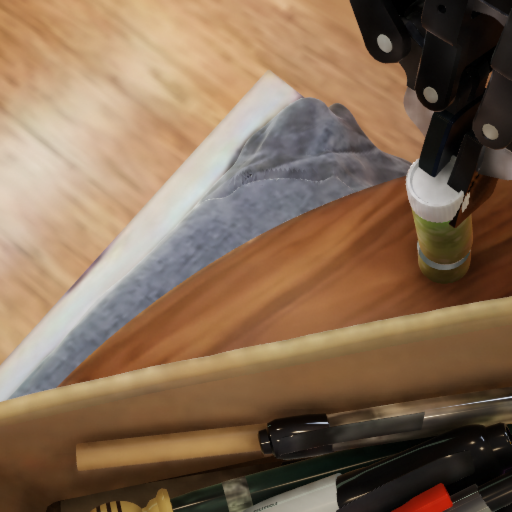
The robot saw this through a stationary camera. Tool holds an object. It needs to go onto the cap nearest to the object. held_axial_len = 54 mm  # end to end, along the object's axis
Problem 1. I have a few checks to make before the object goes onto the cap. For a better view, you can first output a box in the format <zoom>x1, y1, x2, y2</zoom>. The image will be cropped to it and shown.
<zoom>332, 140, 512, 320</zoom>
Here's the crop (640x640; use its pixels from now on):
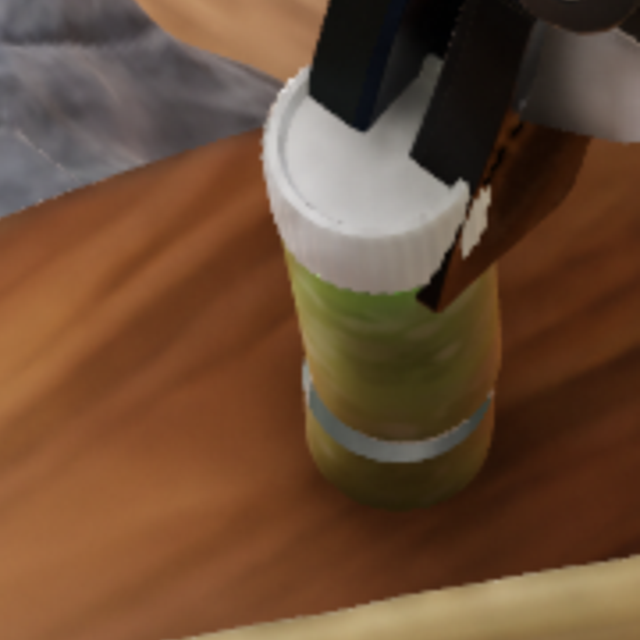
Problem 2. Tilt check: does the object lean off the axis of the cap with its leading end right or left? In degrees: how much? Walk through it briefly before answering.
Leading end at (406, 369)
50 mm back along its center line: (384, 158)
If it were straight, that would be at (407, 128)
The difference has a component of 23.0 px left
At about 12.09 px/mm, that's 23.0 / 12.09 = 1.9 mm
Its back end leans asin(1.9 / 50) = 2° that way, so its leading end points right
So: Right, 2°
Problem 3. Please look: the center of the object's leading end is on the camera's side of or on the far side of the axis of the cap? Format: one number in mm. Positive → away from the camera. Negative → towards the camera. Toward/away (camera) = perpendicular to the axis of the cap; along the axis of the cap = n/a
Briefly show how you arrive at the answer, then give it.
Leading end at (406, 369), cap at (398, 396)
Gap along the axis ≈ 3.3 mm
Pushed straight on, it lands at (406, 383)
Its miss has a component of 12.9 px away from the camera
Scale that way ≈ 9.44 px/mm
Offset = 12.9 / 9.44 = 1.4 mm
So: +1.4
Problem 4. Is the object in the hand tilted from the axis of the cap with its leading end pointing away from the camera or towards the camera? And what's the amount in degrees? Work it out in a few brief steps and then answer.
Leading end at (406, 369)
50 mm back along its center line: (384, 158)
If it were straight, that would be at (407, 128)
The difference has a component of 29.1 px towards the camera
At about 10.6 px/mm, that's 29.1 / 10.6 = 2.7 mm
Its back end leans asin(2.7 / 50) = 3° that way, so its leading end points away from the camera
So: Away, 3°
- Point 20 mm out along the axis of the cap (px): (398, 309)
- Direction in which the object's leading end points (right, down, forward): [0.20, 0.34, 0.92]
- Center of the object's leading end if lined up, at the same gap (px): (398, 382)
